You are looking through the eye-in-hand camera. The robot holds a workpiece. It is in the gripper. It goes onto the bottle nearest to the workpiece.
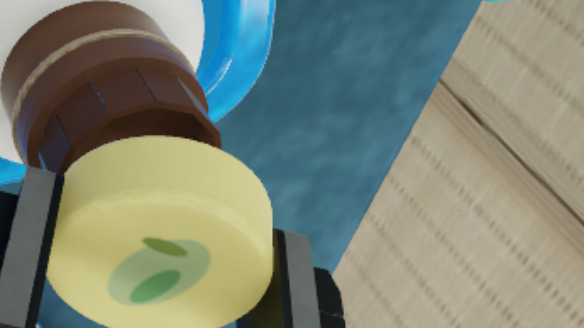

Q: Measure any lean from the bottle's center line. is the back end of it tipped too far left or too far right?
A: left
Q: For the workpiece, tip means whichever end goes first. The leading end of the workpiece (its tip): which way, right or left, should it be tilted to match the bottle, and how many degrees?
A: Left, 24°
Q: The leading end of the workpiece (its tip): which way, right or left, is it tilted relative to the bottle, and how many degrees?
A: Right, 24°
